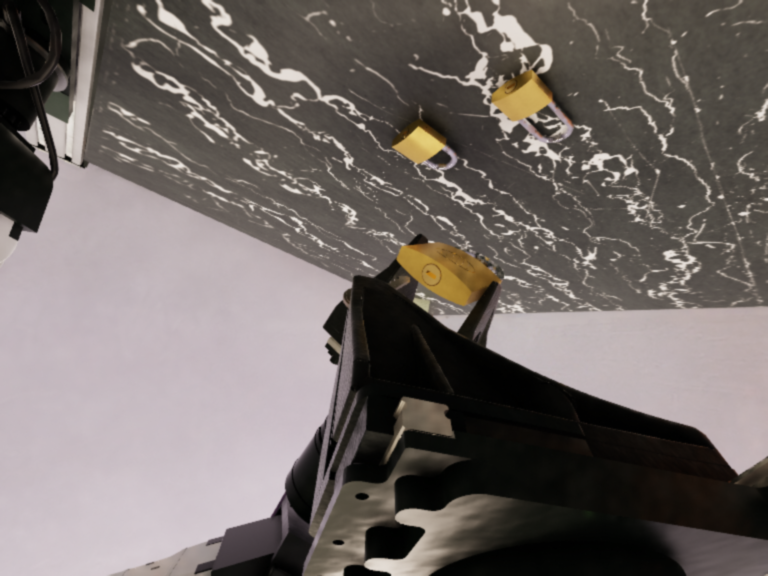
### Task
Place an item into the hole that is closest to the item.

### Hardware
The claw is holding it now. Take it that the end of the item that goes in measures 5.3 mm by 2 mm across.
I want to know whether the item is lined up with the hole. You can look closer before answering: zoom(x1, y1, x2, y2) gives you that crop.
zoom(350, 240, 450, 340)
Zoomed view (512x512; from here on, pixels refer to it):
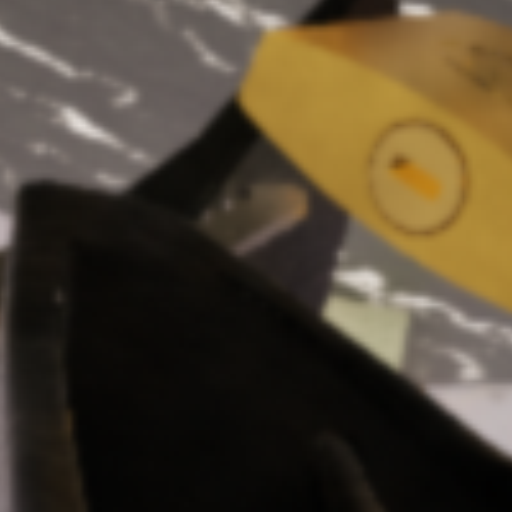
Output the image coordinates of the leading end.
[298, 195]
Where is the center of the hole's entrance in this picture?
[415, 178]
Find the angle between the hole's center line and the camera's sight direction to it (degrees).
33°
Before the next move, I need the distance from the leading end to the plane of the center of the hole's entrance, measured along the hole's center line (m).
0.022 m
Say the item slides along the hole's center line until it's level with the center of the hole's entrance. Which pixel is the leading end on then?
[425, 168]
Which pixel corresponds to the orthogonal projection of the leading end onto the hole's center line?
[288, 206]
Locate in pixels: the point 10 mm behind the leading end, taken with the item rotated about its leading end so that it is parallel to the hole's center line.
[233, 210]
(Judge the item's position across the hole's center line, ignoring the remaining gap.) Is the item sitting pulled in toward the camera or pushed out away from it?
Pulled in toward the camera, 1 mm.
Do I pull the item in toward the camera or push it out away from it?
Push it out away from the camera, 1 mm.
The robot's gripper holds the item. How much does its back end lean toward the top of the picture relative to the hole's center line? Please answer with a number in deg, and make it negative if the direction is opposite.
-10
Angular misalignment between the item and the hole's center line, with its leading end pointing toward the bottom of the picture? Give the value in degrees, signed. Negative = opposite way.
-10
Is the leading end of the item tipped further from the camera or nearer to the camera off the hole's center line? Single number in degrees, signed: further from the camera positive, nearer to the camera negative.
2
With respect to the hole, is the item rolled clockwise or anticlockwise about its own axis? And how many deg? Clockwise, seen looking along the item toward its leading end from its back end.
Hard to tell from this view: probably between 18° clockwise and 10° anticlockwise. A closer look or another angle would help.
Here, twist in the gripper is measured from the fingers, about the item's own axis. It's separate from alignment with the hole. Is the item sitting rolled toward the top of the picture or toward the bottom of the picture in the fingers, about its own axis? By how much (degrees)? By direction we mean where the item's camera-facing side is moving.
Unclear from this view: probably between 18° up and 9° down. I'd look again from closer, or from another side.
